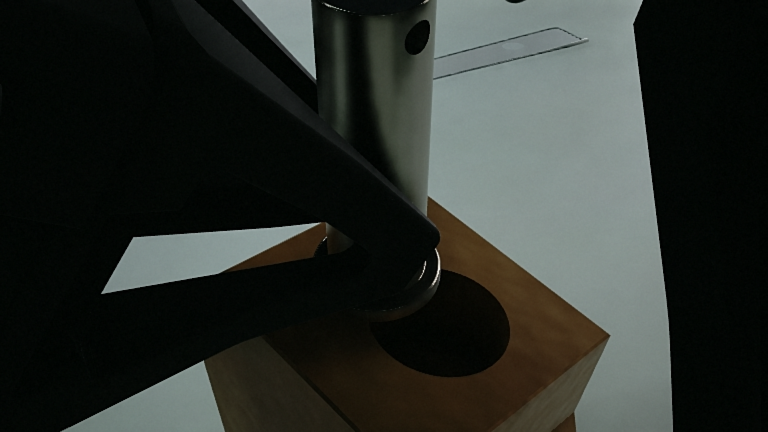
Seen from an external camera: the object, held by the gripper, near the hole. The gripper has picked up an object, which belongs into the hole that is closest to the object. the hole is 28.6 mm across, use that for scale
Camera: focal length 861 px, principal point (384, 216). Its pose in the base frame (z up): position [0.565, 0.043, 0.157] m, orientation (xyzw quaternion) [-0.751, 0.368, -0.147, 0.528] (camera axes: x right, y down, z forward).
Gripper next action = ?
Tilt the object's tail end 7° right and 5° to the far side, pivoting on its leading end. Move the object 14.1 mm right and 3.7 mm to the near side. Then guide it straight in.
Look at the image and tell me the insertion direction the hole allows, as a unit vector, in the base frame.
[0.00, 0.42, -0.91]
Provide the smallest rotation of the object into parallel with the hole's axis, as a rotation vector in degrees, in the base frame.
[4, 7, 3]
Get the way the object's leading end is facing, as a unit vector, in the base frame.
[0.14, 0.36, -0.92]
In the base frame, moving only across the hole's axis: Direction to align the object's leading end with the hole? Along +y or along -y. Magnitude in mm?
-y, 12.5 mm
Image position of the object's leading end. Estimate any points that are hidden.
(376, 273)
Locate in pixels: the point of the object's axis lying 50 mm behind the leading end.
(374, 61)
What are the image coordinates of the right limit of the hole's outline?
(509, 336)
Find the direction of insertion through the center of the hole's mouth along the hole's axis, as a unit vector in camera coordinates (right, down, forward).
[-0.14, 0.75, 0.65]
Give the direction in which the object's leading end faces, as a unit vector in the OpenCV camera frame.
[0.00, 0.72, 0.70]
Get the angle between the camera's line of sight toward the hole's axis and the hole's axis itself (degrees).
44°
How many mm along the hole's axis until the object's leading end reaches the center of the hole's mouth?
4.6 mm
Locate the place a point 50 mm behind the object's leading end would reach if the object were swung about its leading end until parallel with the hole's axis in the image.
(419, 54)
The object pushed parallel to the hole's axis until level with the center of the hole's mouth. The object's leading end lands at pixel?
(373, 289)
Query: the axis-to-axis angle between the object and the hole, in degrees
9°
